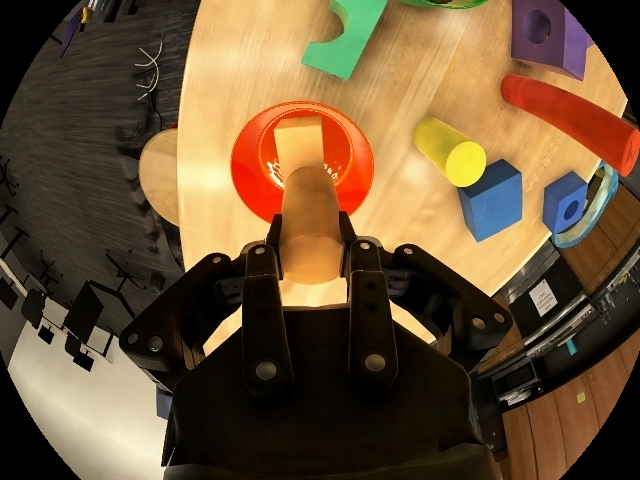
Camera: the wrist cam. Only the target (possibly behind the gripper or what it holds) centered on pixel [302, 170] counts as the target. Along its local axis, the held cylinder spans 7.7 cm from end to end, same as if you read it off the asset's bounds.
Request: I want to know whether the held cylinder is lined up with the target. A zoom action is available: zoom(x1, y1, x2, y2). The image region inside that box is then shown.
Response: zoom(160, 50, 410, 300)
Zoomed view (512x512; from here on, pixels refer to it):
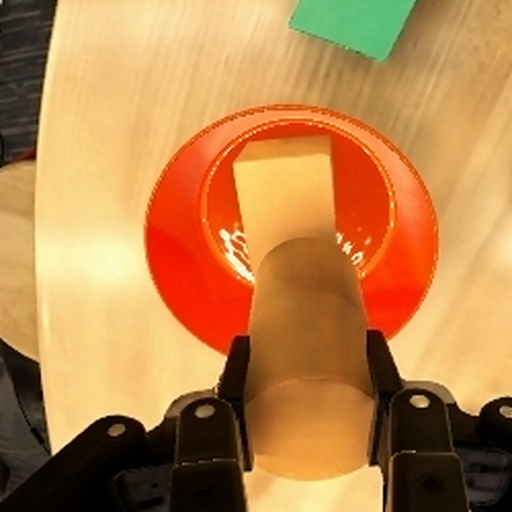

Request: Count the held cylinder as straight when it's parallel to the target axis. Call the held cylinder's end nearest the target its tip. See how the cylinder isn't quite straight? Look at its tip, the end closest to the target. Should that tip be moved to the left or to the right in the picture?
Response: Right

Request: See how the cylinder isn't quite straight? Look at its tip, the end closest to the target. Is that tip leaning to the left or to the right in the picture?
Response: Left

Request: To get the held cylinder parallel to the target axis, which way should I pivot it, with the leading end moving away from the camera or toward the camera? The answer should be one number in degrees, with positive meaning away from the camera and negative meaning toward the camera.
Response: -0.7

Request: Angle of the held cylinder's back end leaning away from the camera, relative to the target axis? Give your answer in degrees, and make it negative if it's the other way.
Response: -0.7

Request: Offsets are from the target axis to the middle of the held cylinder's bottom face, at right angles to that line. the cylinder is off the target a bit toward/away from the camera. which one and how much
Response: away, 3 mm

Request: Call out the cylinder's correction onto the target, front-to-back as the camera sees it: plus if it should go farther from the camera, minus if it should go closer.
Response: -3 mm

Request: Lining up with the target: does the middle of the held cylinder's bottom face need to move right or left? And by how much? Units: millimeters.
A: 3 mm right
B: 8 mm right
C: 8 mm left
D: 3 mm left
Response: C

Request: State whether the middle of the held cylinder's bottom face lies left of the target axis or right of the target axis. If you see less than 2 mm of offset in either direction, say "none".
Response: Right

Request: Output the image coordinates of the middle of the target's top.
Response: (291, 246)

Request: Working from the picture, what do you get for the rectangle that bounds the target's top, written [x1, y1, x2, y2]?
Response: [231, 154, 342, 325]

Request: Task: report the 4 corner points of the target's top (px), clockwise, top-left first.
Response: (231, 163), (330, 154), (342, 320), (260, 325)

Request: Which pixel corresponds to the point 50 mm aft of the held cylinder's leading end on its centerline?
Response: (310, 367)

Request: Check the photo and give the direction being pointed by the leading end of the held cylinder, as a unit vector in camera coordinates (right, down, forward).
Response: [-0.06, -0.66, 0.75]

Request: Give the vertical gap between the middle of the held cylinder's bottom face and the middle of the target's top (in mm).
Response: 24 mm

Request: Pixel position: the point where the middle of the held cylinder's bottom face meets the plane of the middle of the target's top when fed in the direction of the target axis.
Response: (309, 255)
